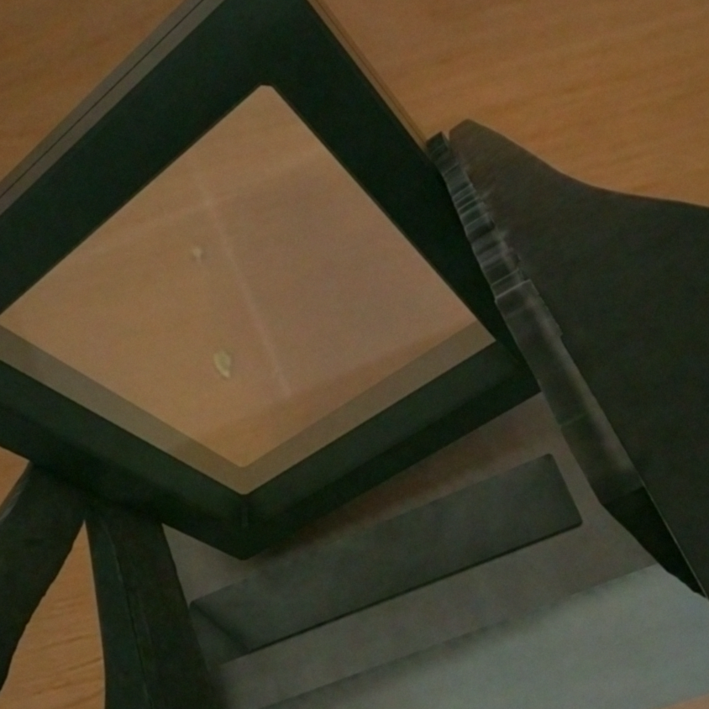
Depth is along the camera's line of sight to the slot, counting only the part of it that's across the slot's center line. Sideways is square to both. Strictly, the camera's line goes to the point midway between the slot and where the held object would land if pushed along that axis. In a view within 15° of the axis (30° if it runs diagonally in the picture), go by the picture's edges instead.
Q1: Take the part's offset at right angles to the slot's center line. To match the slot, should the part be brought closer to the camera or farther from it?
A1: Closer
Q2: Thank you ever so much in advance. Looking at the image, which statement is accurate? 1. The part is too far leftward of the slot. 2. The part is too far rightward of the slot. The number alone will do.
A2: 2
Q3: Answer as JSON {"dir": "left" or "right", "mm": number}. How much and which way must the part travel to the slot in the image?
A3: {"dir": "left", "mm": 16.2}
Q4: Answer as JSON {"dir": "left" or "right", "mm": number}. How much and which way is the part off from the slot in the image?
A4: {"dir": "right", "mm": 16.2}
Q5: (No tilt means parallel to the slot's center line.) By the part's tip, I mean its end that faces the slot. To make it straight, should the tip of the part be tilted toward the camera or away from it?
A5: The tip should be tilted 3° toward the camera.
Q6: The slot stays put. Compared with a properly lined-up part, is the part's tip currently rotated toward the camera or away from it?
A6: The tip is rotated 3° away from the camera.
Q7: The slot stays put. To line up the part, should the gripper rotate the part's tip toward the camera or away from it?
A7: Rotate the tip 3° toward the camera.
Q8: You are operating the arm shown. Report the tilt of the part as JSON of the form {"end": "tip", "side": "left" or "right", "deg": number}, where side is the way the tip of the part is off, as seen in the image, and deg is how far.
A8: {"end": "tip", "side": "right", "deg": 13}
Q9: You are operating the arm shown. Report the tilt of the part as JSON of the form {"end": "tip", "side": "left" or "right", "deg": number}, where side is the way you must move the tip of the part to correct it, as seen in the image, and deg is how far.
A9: {"end": "tip", "side": "left", "deg": 13}
